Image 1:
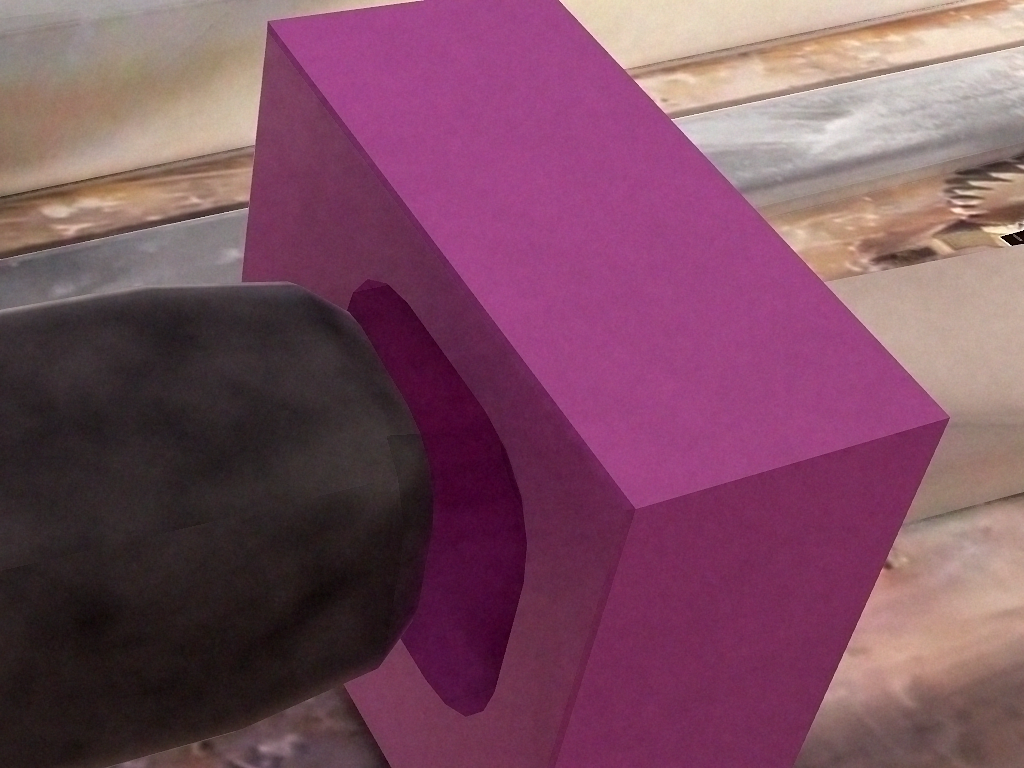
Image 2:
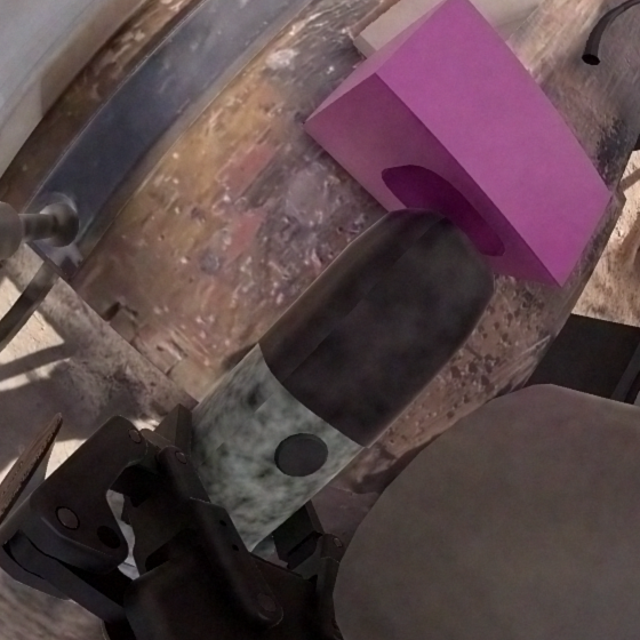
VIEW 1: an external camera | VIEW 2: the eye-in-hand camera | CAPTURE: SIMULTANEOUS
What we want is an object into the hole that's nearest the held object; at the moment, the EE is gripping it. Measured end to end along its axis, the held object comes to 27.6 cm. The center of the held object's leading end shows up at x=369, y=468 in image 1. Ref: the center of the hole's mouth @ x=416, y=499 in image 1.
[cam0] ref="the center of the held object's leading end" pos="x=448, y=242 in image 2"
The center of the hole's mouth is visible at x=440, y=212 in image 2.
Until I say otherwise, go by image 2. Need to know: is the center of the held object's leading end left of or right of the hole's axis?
Right
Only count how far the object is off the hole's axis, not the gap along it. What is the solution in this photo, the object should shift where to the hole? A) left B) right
A
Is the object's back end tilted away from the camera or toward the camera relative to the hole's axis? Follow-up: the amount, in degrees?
0 degrees
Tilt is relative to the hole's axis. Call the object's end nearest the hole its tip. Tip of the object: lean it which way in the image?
Left
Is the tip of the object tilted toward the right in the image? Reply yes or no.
yes
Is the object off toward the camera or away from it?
toward
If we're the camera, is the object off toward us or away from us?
toward us
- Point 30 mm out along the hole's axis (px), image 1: x=244, y=545
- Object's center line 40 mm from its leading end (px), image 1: x=110, y=527
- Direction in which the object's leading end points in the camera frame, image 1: [0.89, -0.19, 0.41]
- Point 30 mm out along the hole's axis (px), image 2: x=402, y=262
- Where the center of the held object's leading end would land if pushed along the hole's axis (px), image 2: x=465, y=220
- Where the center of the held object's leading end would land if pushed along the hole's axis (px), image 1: x=444, y=448
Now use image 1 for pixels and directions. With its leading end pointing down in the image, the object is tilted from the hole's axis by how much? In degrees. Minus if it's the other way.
2
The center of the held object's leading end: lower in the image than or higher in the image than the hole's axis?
Higher
